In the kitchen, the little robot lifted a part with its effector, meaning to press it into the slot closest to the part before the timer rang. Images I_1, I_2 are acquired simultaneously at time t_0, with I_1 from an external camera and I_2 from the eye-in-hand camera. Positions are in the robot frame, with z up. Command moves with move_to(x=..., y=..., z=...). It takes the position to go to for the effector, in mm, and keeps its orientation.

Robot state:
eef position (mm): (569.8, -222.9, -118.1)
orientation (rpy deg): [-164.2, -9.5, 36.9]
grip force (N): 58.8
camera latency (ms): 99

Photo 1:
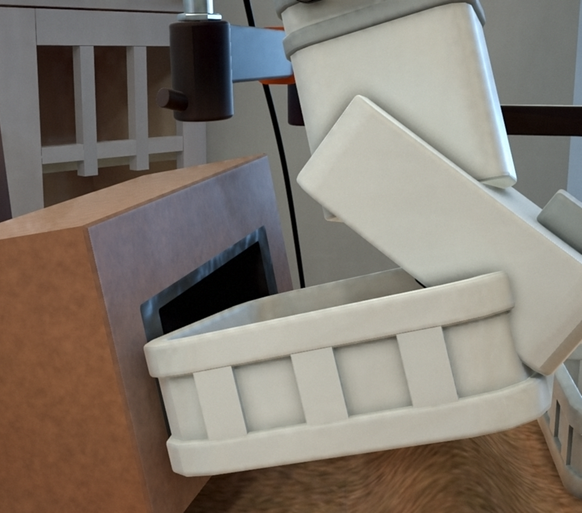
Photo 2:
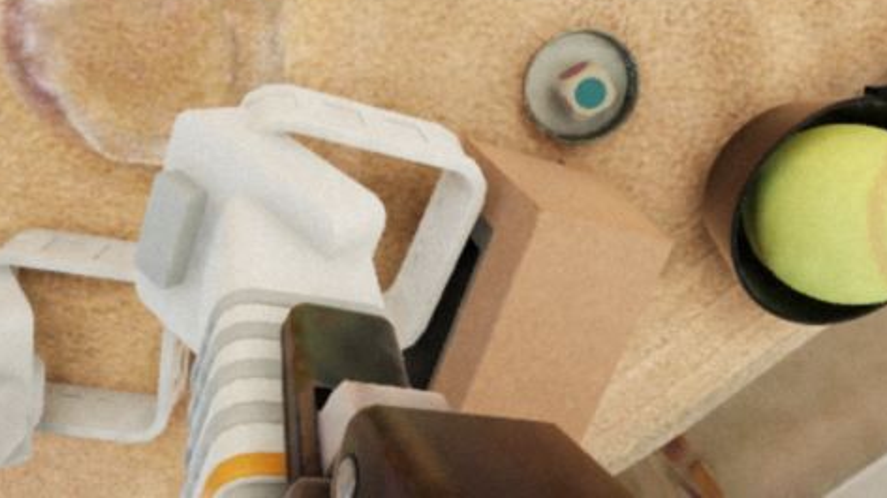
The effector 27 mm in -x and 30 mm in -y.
move_to(x=542.8, y=-252.9, z=-118.1)
